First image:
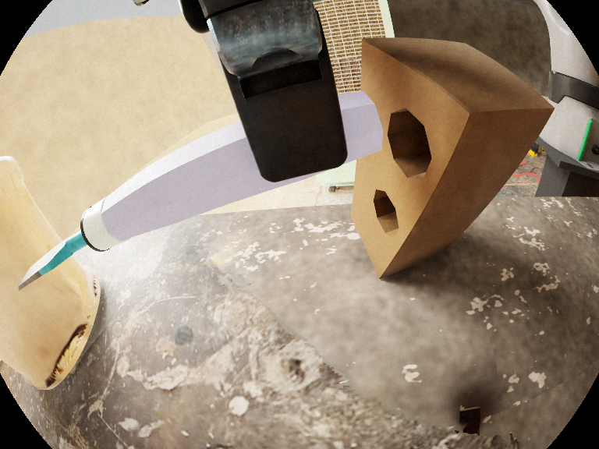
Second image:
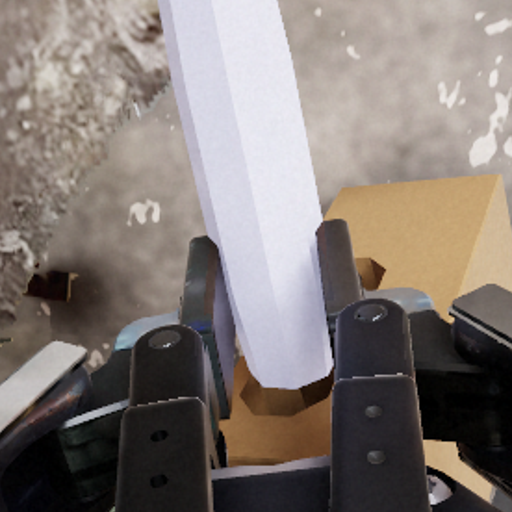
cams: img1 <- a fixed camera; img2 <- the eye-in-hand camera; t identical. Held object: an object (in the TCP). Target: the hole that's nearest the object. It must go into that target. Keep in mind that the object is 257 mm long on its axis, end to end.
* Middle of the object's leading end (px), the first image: (368, 122)
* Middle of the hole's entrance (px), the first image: (407, 144)
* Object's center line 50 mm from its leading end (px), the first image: (214, 171)
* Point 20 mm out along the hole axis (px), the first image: (352, 158)
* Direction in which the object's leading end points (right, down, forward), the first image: [0.95, -0.30, -0.07]
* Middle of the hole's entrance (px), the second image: (289, 383)
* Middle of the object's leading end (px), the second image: (293, 363)
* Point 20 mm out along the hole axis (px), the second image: (265, 315)
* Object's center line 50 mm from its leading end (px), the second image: (249, 154)
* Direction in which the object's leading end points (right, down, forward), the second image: [0.19, 0.86, 0.46]
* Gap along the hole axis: 11.4 mm
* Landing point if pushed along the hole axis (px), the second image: (307, 402)
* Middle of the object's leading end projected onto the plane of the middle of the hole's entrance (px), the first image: (399, 116)

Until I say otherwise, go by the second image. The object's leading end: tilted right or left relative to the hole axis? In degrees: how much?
Left, 6 degrees

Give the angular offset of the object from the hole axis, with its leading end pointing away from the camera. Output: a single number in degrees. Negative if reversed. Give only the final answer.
-2

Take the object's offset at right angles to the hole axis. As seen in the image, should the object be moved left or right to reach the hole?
Left

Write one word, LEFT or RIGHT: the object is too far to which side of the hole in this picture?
RIGHT

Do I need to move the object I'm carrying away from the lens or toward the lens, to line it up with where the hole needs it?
I need to move it away from the lens.

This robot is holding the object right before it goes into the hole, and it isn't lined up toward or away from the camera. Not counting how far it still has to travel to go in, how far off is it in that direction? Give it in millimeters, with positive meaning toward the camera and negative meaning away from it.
+9.3 mm

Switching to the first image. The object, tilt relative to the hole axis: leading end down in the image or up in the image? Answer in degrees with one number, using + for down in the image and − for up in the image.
-1

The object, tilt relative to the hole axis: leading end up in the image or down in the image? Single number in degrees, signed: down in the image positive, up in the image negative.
-1
